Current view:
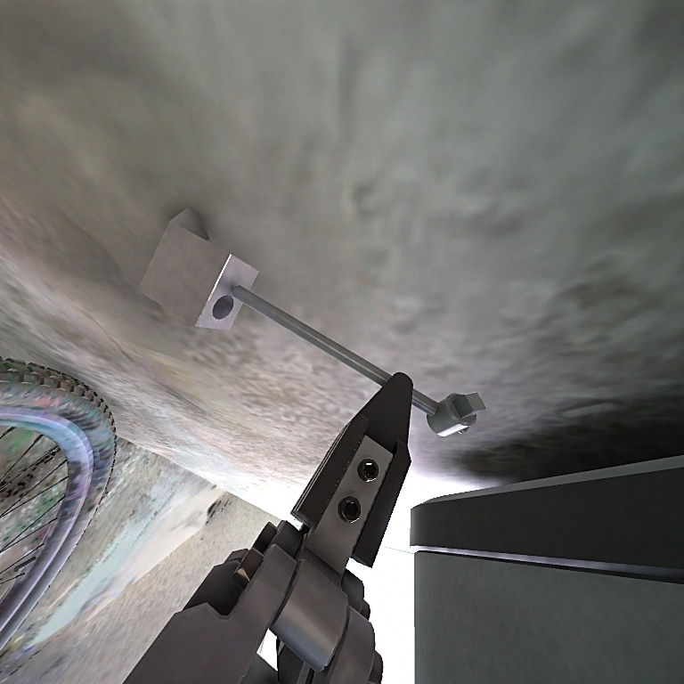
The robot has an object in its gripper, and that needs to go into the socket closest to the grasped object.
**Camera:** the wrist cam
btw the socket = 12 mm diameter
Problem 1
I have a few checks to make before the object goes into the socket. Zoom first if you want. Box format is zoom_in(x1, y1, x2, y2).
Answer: zoom_in(190, 240, 310, 360)
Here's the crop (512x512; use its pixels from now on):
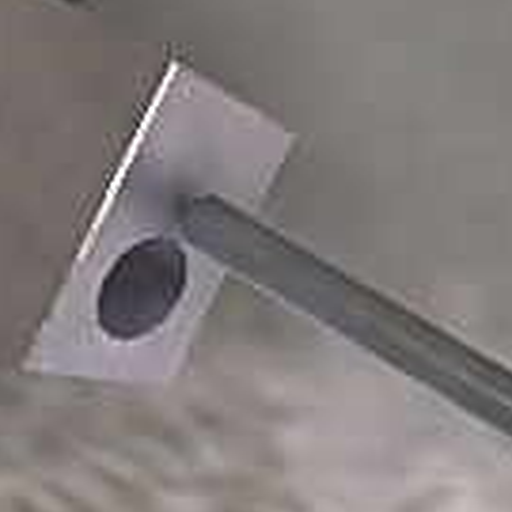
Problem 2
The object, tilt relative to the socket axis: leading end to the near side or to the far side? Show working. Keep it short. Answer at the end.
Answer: If it were straight, the object would be seen about 54° from end-on
It's seen about 58° from end-on
Its back end leans 58 - 54 = 4° to the far side, so its leading end points to the near side
Answer: near side
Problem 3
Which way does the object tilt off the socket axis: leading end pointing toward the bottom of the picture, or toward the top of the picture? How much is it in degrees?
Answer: up, 1°
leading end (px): (193, 214)
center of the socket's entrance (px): (144, 289)
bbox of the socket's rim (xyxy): [96, 236, 187, 340]
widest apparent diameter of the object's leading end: 57 px
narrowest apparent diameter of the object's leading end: 33 px
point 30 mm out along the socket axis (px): (377, 428)
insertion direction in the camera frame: [-0.86, -0.48, 0.19]
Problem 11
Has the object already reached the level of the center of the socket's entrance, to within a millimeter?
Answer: yes
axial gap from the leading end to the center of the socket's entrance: 0.4 mm
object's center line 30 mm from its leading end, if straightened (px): (428, 349)
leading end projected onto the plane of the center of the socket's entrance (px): (189, 213)
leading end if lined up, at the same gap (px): (147, 290)
